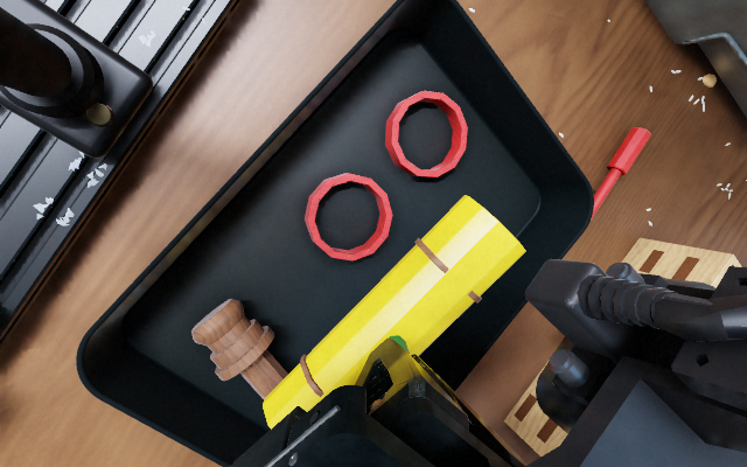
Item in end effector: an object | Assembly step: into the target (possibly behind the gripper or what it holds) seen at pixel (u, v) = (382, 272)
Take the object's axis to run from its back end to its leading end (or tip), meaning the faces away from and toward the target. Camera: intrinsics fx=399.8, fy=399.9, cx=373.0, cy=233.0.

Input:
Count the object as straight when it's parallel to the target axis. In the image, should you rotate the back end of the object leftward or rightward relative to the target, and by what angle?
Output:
Rightward, 13°
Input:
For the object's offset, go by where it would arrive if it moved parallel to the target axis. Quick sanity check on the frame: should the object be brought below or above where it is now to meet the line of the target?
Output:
Above
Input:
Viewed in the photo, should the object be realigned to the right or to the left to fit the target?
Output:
Right
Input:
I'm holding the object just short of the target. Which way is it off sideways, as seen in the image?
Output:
Left.
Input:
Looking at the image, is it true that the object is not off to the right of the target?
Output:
Yes
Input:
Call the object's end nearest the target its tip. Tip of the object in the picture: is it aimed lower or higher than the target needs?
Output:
higher
